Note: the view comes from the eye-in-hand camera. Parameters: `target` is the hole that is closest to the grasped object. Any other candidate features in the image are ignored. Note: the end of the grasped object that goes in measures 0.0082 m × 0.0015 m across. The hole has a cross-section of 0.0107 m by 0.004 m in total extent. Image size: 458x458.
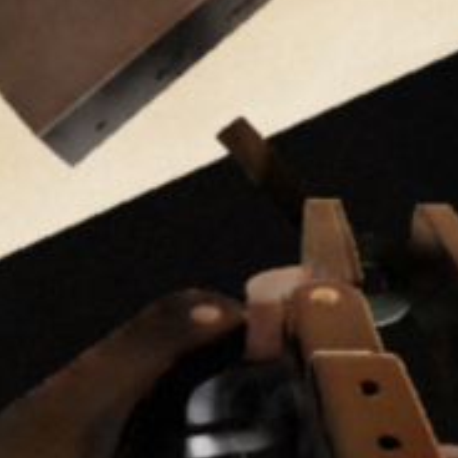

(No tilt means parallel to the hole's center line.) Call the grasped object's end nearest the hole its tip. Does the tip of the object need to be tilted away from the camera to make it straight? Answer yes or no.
no
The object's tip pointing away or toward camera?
away
